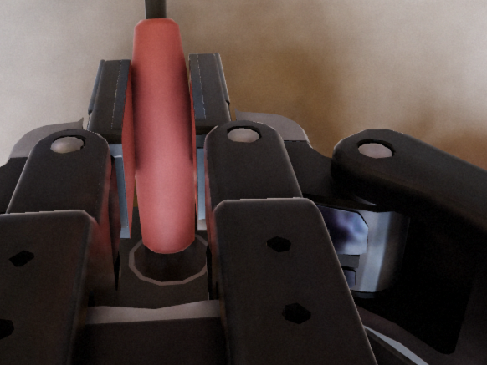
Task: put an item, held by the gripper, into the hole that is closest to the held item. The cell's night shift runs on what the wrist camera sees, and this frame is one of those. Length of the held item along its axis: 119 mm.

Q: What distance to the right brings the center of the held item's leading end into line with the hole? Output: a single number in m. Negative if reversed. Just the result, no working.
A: 0.0004
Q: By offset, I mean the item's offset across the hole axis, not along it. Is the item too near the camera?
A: Yes
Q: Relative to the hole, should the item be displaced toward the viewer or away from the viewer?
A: Away from the viewer
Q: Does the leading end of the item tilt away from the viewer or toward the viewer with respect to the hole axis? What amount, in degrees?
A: toward, 20°
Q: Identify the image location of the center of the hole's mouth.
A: (171, 255)
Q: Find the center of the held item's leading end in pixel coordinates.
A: (168, 247)
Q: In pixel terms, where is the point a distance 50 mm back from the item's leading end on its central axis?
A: (157, 26)
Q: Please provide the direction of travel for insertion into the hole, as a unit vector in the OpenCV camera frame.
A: [0.03, 0.91, 0.42]
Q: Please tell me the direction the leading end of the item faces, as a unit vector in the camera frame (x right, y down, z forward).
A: [0.04, 0.99, 0.09]
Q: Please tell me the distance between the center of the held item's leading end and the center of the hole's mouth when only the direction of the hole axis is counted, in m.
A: 0.0028 m
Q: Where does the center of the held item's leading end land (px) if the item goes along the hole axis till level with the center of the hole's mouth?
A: (169, 257)
